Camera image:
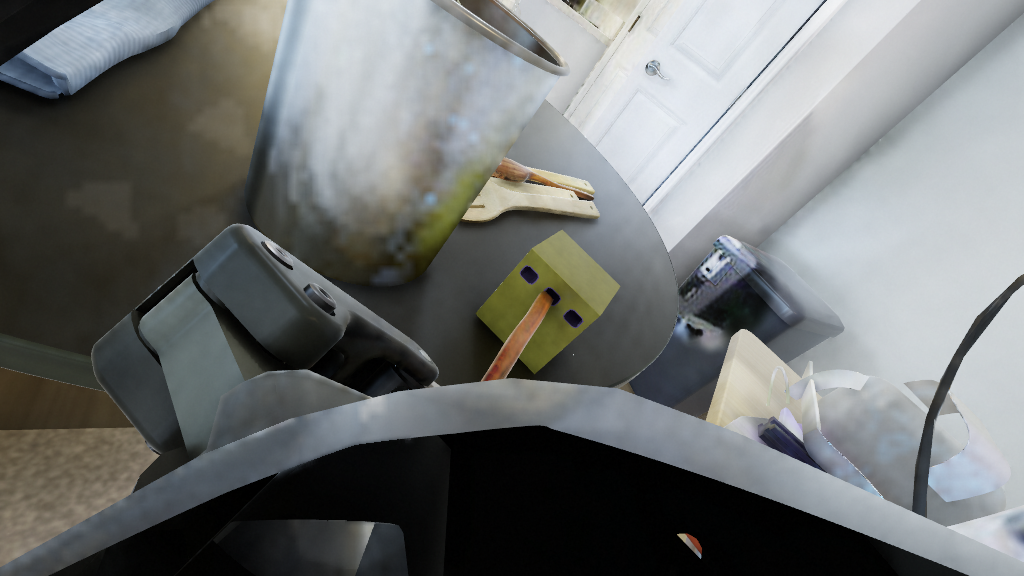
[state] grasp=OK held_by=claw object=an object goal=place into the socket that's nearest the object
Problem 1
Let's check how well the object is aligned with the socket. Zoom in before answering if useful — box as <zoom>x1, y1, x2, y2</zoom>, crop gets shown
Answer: <zoom>500, 250, 600, 350</zoom>
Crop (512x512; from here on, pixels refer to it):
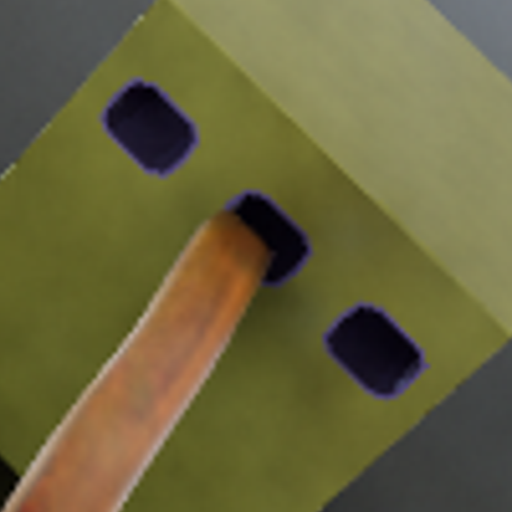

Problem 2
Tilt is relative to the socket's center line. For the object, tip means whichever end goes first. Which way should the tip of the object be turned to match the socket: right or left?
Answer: Right

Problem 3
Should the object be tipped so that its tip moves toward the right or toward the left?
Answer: Its tip should move toward the right.

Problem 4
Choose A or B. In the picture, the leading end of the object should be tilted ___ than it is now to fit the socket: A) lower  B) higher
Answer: A
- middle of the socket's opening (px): [261, 238]
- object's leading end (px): [235, 242]
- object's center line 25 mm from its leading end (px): [180, 326]
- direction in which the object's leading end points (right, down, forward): [0.32, -0.36, 0.88]
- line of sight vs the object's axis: 27 deg
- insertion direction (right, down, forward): [0.42, -0.32, 0.85]
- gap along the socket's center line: 0.9 mm
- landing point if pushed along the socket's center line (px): [238, 240]
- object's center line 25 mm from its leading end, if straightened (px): [156, 315]
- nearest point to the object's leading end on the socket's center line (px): [259, 241]
